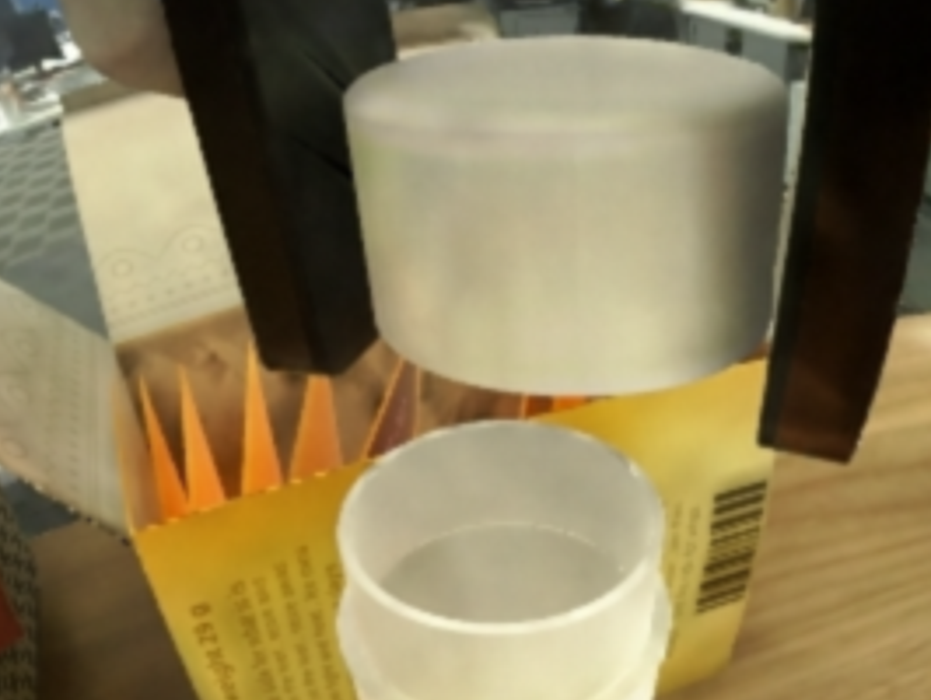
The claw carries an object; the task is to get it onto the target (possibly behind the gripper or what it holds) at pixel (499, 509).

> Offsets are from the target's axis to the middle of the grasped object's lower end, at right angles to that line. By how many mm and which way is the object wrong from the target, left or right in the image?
6.8 mm right

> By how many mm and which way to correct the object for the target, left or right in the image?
6.8 mm left

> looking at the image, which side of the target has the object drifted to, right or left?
right

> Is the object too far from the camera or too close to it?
Too far from the camera, by 6.2 mm.

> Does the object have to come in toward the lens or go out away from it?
in

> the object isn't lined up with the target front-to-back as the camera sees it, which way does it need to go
forward, toward the camera
